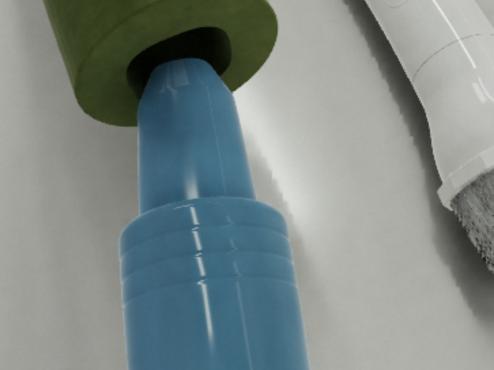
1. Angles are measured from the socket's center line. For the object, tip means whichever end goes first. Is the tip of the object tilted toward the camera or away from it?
away
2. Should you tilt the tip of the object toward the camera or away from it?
toward
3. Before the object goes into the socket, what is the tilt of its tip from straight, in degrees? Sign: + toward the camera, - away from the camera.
-7°
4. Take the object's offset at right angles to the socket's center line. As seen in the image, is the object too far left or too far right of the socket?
Too far left
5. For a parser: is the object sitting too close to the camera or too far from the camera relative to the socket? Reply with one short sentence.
It is too far from the camera.
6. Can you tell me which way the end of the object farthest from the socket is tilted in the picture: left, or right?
Left
